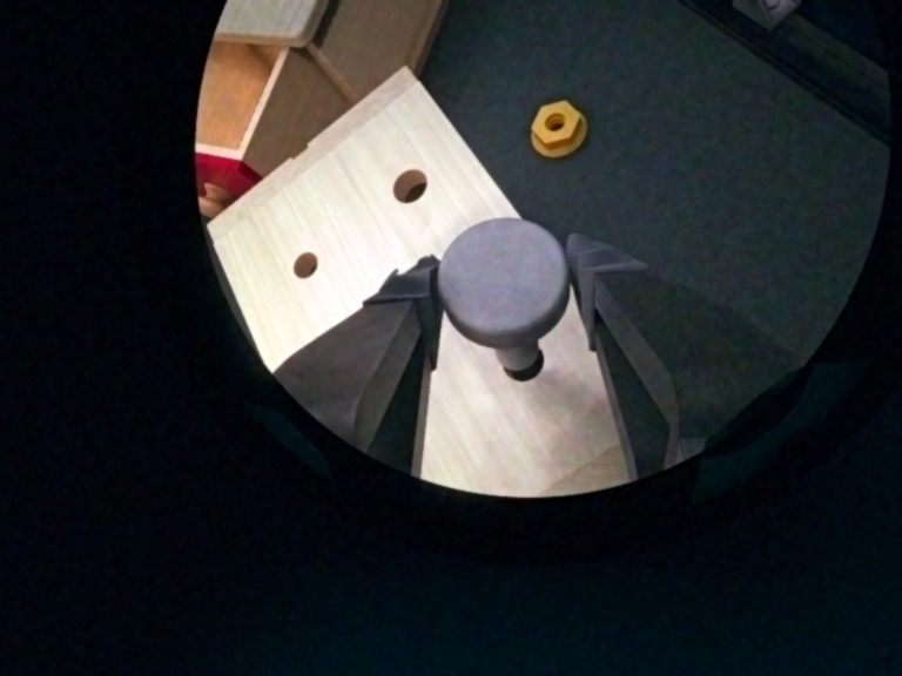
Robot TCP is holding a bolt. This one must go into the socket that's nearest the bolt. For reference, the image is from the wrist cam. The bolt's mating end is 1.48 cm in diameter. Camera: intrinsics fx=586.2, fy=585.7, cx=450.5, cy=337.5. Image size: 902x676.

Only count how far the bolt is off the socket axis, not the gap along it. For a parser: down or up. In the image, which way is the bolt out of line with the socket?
down
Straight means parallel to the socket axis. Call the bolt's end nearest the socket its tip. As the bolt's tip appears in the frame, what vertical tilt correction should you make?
Tip tilted up
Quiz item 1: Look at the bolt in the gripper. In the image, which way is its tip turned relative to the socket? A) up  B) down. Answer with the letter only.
B
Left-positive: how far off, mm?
-3 mm
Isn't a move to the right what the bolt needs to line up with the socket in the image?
No
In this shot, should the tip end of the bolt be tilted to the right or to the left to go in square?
It should be tilted to the right.
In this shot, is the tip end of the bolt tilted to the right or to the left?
It's tilted to the left.
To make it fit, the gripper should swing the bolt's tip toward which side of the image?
Right
